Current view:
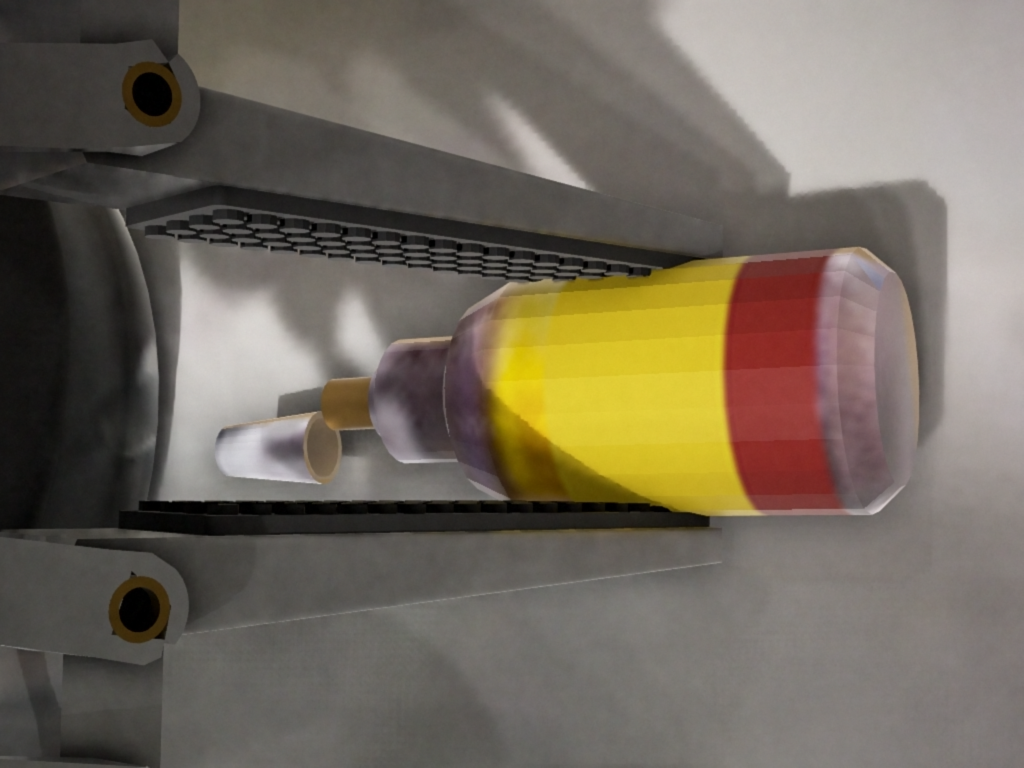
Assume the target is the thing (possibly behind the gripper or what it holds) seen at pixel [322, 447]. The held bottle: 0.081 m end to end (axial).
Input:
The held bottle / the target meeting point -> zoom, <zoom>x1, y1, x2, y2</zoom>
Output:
<zoom>220, 280, 550, 610</zoom>
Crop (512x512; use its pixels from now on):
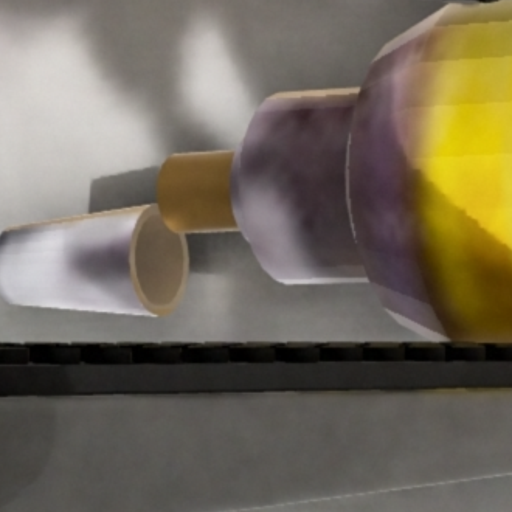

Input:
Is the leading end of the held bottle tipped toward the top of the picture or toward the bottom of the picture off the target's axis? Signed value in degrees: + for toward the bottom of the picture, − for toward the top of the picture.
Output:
0

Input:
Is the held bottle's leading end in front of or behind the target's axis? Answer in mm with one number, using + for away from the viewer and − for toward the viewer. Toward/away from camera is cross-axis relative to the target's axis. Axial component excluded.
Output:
-3

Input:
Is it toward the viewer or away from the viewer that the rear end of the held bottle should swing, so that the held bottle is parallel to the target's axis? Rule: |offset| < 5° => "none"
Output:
none
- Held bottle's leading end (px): (178, 193)
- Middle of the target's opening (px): (159, 259)
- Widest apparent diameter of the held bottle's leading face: 79 px
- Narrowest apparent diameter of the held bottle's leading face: 42 px
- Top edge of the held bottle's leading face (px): (176, 153)
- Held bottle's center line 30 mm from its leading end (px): (469, 180)
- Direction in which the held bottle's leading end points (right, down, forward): [-0.90, 0.04, 0.43]
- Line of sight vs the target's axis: 59°
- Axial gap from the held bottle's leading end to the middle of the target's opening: 4 mm
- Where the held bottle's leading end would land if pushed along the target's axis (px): (142, 195)
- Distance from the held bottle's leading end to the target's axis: 7 mm
